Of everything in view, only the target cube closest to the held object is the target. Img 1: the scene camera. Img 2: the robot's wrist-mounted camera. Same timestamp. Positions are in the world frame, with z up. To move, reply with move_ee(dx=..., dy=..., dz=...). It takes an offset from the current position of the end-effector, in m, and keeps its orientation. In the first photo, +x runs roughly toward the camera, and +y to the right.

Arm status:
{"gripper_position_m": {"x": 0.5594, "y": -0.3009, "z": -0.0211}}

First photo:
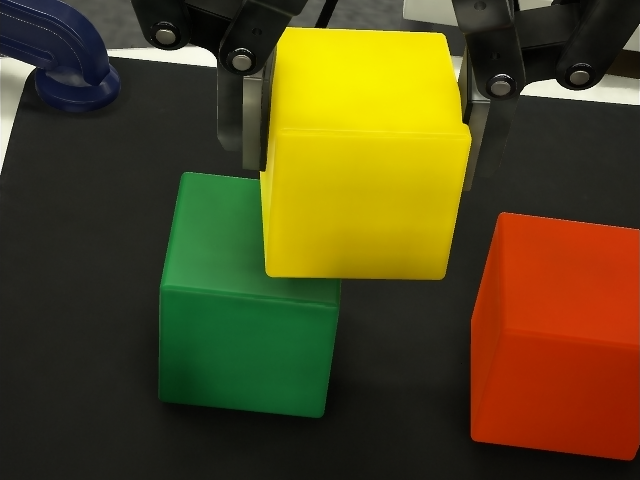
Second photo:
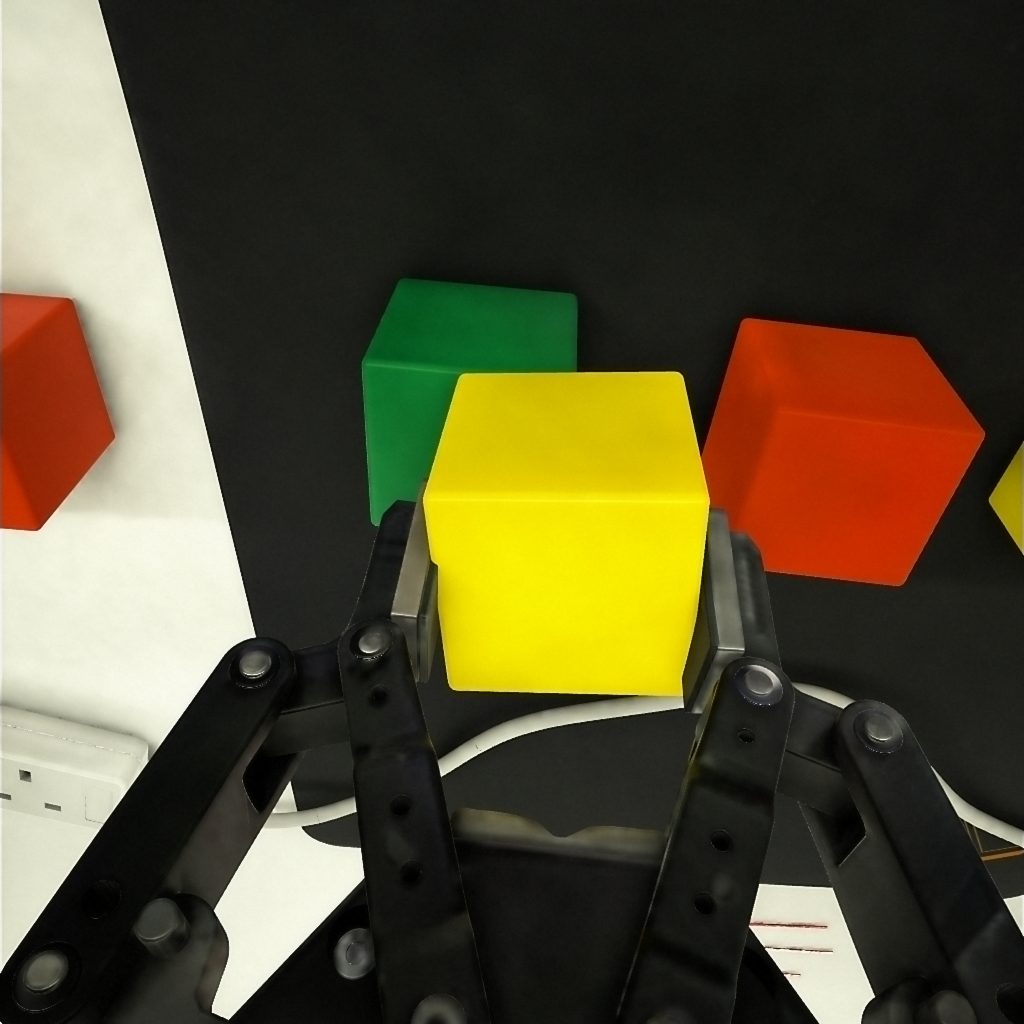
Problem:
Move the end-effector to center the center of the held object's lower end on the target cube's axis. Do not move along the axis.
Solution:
move_ee(dx=0.0046, dy=-0.0255, dz=0.0000)
